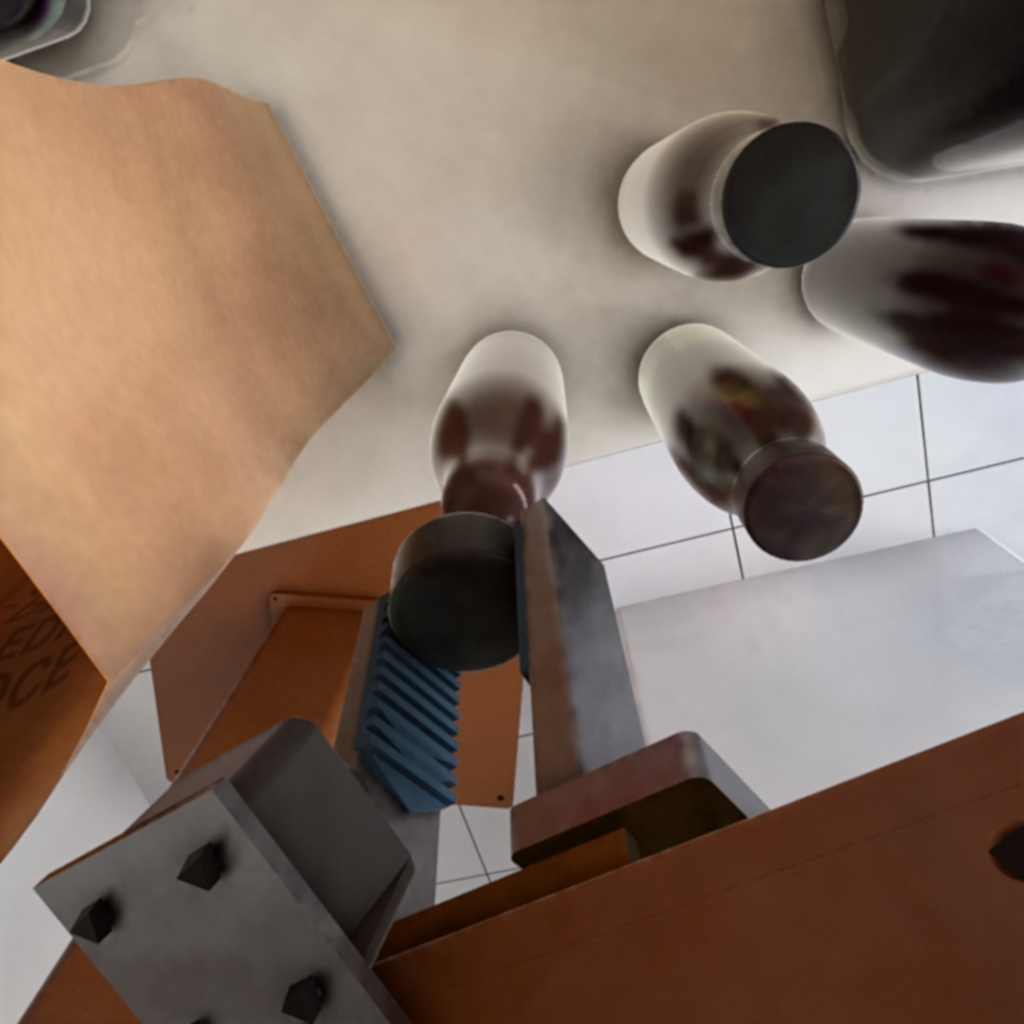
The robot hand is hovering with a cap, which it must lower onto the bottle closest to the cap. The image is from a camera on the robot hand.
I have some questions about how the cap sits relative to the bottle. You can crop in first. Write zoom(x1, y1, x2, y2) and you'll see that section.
zoom(280, 360, 620, 700)
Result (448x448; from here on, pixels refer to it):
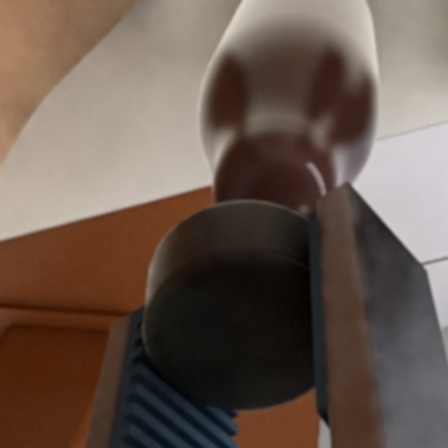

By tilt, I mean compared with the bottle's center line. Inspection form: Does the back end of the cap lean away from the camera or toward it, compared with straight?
The back end leans 8.0° away from the camera.

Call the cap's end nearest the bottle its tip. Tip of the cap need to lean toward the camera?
No

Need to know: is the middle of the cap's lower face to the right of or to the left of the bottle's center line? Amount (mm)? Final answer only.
2.0 mm left

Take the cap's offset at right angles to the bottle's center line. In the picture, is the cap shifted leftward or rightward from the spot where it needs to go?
It's shifted leftward.

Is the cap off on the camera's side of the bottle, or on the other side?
the camera's side

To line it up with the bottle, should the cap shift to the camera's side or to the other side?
the other side

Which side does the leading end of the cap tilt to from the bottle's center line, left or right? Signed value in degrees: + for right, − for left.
-8.2

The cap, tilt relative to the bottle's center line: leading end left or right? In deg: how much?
8.2 degrees left

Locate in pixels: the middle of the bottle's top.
(271, 202)

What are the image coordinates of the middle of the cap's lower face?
(244, 279)

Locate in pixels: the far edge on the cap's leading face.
(228, 353)

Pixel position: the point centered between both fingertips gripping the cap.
(267, 302)

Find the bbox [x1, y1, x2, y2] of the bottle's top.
[221, 155, 322, 248]

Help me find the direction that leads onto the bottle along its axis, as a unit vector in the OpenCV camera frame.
[0.04, -0.37, 0.93]

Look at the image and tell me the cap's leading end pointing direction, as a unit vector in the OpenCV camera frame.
[-0.07, -0.52, 0.85]

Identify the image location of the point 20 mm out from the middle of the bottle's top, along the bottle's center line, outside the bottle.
(264, 242)

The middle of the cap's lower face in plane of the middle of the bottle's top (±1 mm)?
No

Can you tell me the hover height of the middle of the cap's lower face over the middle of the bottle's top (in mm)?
44.9

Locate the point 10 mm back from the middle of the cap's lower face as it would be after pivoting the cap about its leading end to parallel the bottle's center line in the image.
(238, 308)

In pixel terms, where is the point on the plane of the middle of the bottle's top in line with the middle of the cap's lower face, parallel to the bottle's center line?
(266, 183)
